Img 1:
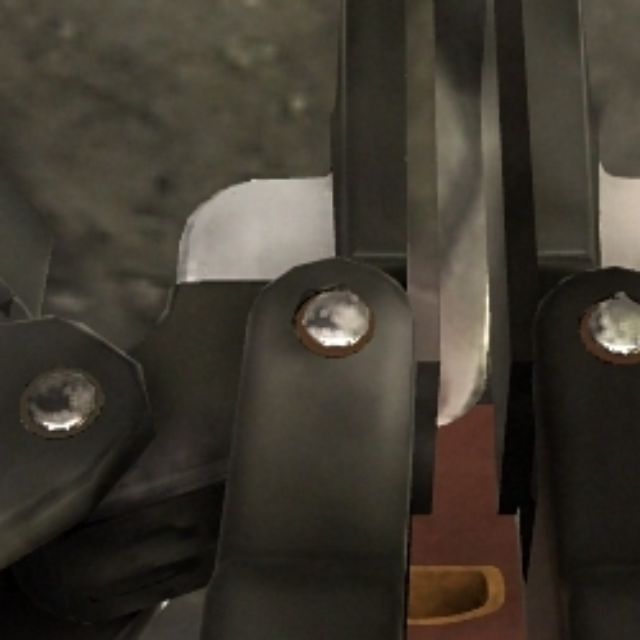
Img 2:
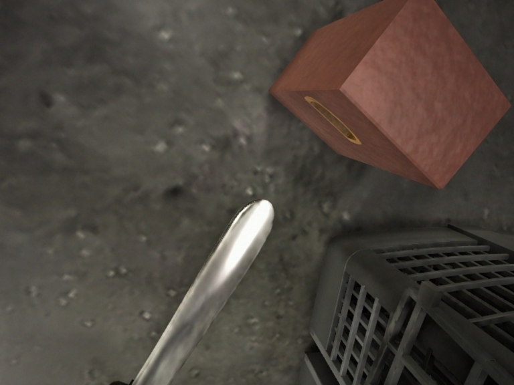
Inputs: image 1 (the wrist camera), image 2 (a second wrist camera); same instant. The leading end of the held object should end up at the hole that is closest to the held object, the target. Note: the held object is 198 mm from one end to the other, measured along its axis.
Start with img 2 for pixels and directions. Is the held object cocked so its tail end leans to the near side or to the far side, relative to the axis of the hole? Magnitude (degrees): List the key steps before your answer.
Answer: If it were straight, the held object would be seen about 94° from end-on
It's seen about 83° from end-on
Its tail end leans 94 - 83 = 11° to the near side, so its leading end points to the far side
So: near side, 11°
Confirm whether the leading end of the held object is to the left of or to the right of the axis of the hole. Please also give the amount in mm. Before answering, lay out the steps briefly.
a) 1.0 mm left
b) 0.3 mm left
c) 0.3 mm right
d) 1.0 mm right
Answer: Leading end at (267, 201), hole at (334, 121)
Gap along the axis ≈ 29.7 mm
Pushed straight in, it lands at (331, 120)
Its miss has a component of 3.4 px left
Scale that way ≈ 3.52 px/mm
Offset = 3.4 / 3.52 = 1.0 mm
So: a
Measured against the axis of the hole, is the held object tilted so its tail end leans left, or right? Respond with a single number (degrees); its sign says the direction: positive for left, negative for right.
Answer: -5
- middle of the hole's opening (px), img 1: (419, 594)
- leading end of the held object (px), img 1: (432, 419)
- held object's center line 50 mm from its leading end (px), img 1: (448, 150)
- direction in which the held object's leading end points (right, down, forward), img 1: [-0.06, 0.67, 0.74]
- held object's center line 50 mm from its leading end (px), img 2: (170, 353)
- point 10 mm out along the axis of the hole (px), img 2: (312, 149)
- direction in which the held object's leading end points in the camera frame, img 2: [0.54, -0.83, 0.13]
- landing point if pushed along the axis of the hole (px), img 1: (422, 584)
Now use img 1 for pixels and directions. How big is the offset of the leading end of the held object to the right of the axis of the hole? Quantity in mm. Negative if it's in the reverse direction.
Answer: 0.3
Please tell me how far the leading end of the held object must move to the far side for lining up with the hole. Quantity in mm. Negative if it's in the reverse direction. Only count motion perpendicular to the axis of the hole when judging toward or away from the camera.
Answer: -1.6
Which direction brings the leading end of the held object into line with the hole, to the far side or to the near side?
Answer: near side
